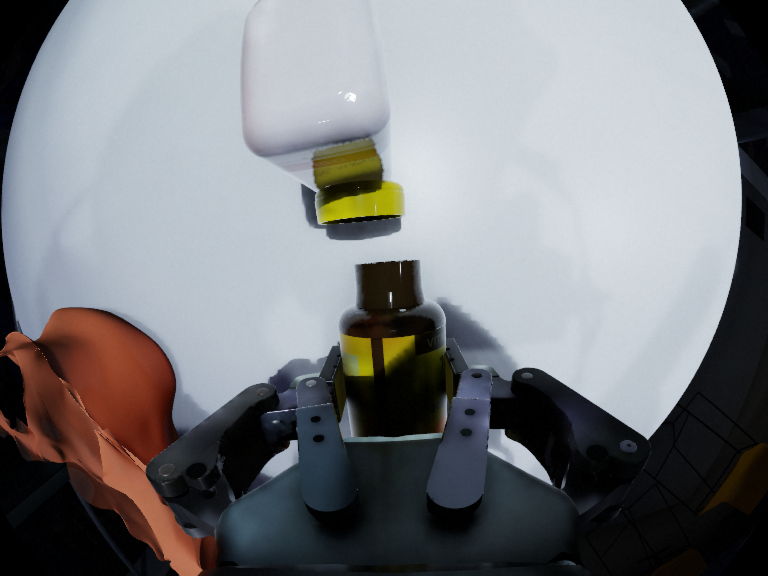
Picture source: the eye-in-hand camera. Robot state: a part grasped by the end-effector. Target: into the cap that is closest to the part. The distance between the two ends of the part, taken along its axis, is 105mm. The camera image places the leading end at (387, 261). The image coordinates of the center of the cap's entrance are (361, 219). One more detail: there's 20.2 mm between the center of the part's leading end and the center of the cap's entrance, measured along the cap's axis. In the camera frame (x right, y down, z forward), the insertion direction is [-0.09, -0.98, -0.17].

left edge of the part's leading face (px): (353, 264)
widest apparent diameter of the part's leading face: 67 px
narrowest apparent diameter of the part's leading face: 1 px
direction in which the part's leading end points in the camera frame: [-0.07, -0.99, -0.10]
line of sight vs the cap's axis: 87°
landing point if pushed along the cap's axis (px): (383, 217)
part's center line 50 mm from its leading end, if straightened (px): (395, 363)
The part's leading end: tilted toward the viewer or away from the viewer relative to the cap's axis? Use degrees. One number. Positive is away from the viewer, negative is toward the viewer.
4
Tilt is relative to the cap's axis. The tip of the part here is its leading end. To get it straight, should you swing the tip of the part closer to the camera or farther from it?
closer
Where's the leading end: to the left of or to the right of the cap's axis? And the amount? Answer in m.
right, 0.010 m
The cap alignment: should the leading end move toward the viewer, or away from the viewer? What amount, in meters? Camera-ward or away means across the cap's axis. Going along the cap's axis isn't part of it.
Hard to tell from this view: somewhere between 0.010 m toward and 0.017 m away. A closer look or another angle would help.
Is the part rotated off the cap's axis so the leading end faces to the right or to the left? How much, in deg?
right, 1°
